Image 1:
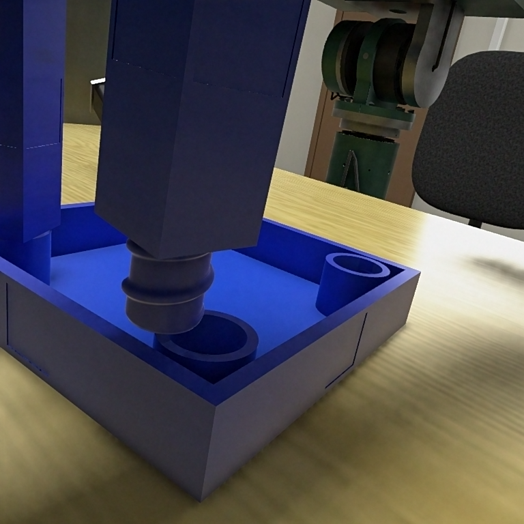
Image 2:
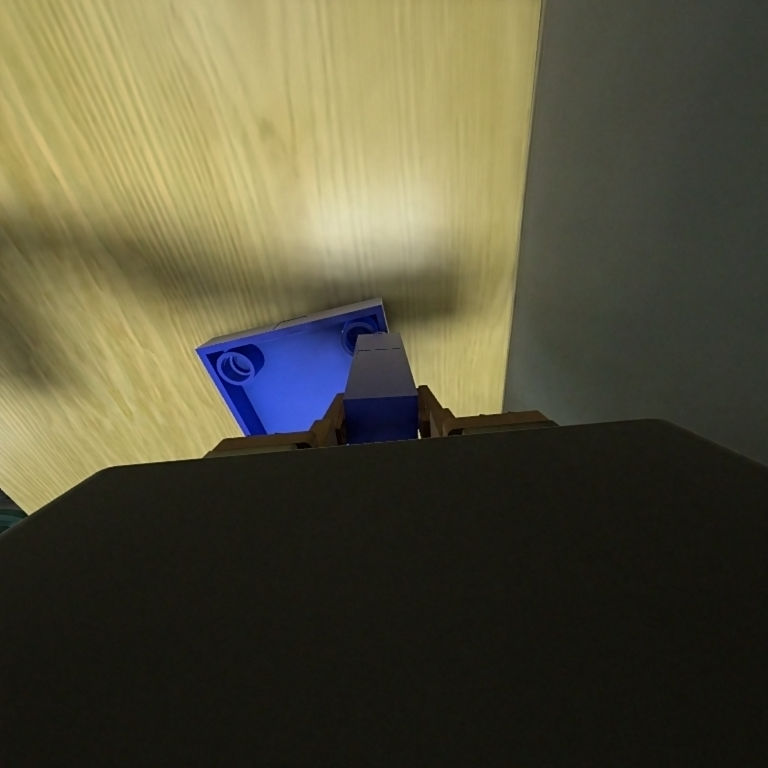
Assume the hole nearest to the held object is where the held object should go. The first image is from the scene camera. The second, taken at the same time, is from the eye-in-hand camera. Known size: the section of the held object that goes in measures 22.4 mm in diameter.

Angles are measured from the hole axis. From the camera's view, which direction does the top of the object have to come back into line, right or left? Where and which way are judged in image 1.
Left

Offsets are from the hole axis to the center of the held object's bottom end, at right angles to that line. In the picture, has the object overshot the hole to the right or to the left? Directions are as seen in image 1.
It has overshot to the left.

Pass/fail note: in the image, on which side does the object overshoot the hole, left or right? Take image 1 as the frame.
Left

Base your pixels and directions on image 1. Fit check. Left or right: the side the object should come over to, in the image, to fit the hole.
Right

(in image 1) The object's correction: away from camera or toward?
Away from the camera.

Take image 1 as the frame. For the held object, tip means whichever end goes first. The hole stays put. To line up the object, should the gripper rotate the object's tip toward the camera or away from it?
Rotate the tip 3° toward the camera.

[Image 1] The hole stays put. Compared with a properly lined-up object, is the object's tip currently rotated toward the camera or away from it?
The tip is rotated 3° away from the camera.
